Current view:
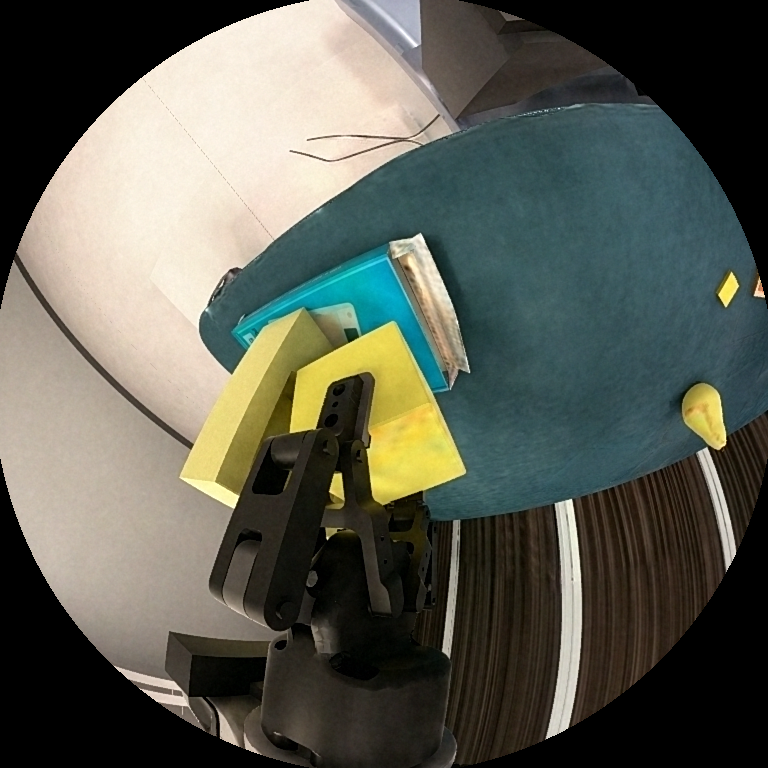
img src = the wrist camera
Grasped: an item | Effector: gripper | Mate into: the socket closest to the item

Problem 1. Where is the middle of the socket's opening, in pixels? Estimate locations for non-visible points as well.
(309, 446)

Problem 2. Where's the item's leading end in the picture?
(327, 443)

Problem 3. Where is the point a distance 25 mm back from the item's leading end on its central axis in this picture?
(361, 428)

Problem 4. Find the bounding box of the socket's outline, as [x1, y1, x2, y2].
[249, 368, 348, 516]

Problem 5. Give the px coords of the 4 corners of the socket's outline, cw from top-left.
(291, 368), (348, 429), (329, 516), (249, 469)

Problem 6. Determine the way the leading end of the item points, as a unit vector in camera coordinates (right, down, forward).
[-0.89, 0.43, 0.16]

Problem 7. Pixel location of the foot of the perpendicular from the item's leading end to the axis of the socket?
(327, 444)

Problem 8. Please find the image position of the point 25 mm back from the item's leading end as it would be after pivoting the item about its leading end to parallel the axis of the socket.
(361, 439)

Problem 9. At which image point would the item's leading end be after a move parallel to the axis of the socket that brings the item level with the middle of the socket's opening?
(309, 445)

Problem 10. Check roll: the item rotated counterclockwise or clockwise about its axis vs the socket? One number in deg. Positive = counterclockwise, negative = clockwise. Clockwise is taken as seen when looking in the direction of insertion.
+0.4

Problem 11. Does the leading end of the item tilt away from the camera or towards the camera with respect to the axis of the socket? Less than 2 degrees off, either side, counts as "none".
towards

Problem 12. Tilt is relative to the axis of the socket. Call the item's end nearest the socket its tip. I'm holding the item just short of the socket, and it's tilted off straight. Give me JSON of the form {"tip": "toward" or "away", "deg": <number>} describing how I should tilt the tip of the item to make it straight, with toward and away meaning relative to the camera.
{"tip": "away", "deg": 10.4}

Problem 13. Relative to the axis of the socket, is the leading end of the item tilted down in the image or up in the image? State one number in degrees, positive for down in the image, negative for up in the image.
+15.2

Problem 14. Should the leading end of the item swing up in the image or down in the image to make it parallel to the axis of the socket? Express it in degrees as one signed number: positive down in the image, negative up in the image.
-15.2

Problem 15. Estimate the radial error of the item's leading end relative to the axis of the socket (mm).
0.2
